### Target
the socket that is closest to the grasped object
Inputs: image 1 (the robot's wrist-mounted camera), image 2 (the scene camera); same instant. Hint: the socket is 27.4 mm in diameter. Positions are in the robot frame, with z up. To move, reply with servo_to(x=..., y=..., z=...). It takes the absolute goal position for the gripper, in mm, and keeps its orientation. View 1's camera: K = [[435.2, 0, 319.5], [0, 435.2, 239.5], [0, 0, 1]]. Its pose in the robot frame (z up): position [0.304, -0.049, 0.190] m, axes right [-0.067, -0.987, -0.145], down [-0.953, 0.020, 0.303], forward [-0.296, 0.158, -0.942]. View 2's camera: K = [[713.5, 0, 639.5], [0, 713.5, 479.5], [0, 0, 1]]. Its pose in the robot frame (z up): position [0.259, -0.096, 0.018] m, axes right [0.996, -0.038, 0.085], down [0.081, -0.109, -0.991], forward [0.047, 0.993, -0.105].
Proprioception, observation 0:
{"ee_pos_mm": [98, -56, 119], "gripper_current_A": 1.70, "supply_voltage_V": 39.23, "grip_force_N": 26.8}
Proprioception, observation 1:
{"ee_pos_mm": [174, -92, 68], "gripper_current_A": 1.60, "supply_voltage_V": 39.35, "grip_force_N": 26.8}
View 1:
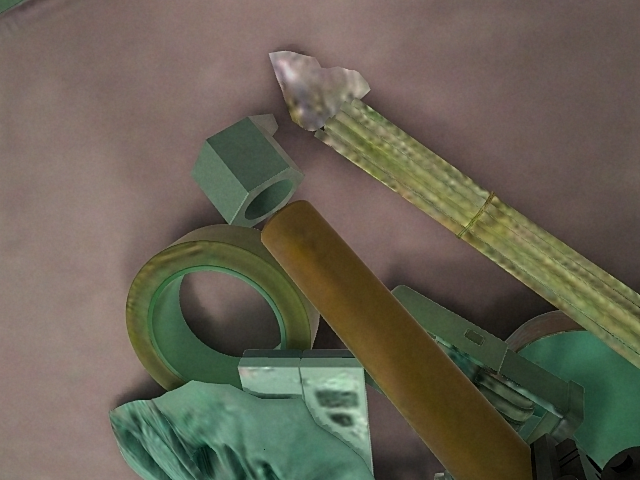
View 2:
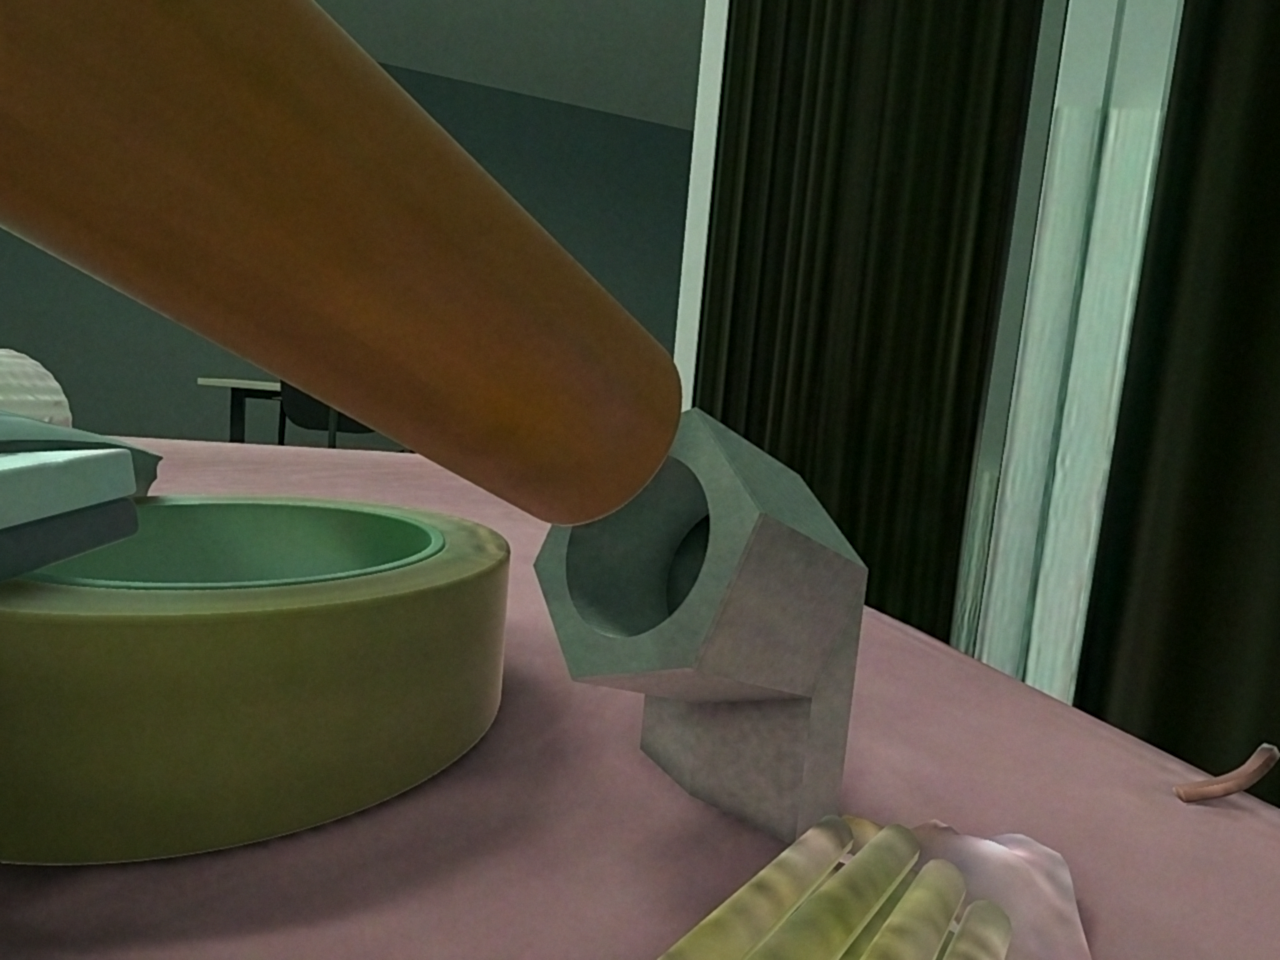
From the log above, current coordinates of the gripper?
[174, -92, 68]

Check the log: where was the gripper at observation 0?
[98, -56, 119]

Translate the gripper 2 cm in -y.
servo_to(x=174, y=-112, z=68)

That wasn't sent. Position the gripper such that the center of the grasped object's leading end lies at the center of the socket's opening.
servo_to(x=180, y=-82, z=52)
